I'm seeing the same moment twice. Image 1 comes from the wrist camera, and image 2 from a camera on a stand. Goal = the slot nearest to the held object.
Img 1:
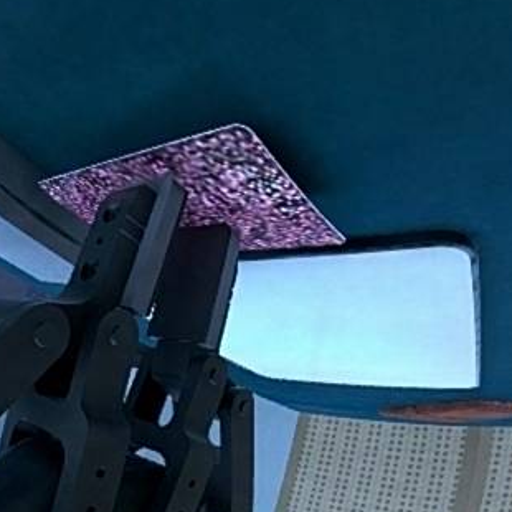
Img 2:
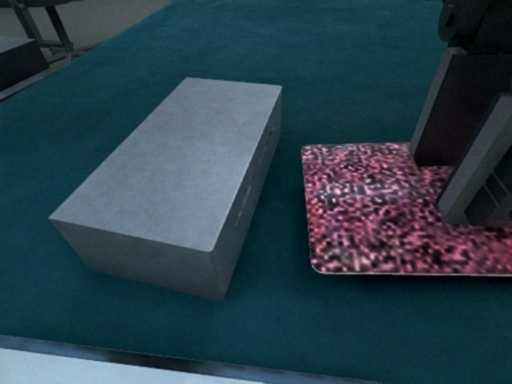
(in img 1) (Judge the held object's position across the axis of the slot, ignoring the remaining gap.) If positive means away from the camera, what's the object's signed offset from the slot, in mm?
+8 mm
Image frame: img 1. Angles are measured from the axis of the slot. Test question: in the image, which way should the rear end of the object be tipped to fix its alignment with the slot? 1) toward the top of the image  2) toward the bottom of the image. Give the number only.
2
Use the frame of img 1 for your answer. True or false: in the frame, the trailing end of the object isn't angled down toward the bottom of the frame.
True
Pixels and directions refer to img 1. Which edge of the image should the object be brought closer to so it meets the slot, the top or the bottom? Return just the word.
top
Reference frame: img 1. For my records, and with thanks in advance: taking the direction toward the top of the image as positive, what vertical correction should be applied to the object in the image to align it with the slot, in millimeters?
+1 mm
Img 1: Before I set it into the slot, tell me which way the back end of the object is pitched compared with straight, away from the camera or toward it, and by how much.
Toward the camera by 11°
